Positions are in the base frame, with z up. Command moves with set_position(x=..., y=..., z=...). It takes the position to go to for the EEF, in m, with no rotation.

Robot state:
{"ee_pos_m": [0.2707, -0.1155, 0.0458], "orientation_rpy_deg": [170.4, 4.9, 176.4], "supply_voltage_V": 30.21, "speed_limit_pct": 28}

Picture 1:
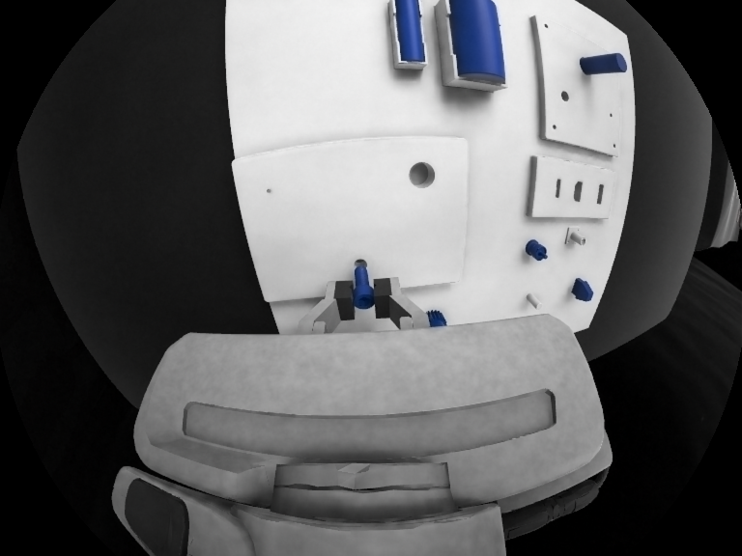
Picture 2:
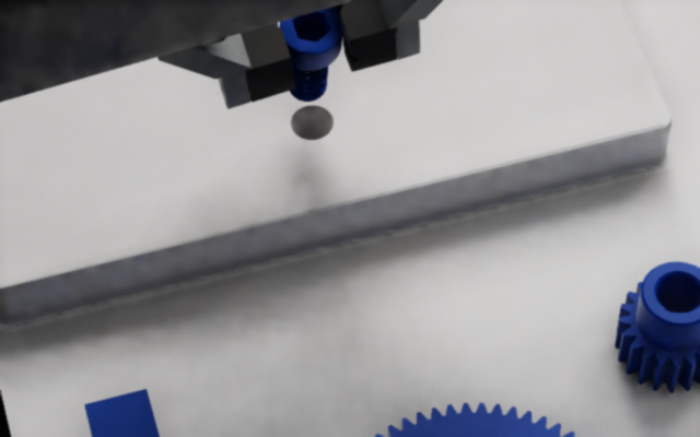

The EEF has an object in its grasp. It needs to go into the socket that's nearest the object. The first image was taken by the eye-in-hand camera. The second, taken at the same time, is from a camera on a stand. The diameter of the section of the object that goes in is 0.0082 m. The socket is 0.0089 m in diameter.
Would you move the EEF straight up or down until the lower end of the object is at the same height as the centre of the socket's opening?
set_position(x=0.2707, y=-0.1155, z=0.0344)

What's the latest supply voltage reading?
30.21 V
